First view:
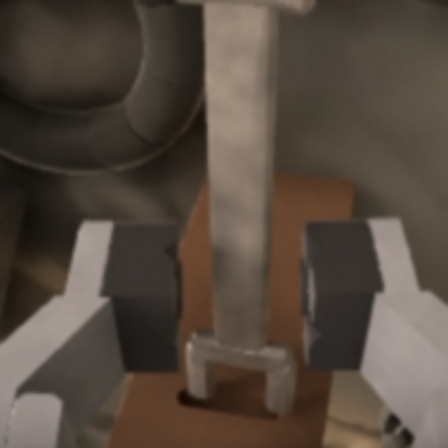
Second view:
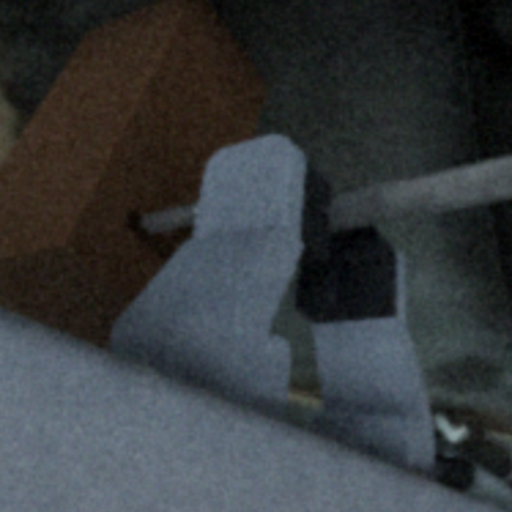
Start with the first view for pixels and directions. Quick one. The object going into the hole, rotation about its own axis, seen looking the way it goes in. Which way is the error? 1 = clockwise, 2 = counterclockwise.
1
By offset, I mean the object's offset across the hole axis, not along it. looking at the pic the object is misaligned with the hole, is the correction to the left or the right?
to the left
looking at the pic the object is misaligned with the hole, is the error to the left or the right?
to the right
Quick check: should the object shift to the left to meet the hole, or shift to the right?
It should shift to the left.
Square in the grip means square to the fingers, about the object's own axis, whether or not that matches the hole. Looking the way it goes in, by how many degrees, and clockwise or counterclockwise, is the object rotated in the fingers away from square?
It's rotated 14° clockwise away from square.
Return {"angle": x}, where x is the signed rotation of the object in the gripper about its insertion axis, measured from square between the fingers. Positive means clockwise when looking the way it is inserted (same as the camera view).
{"angle": 14}
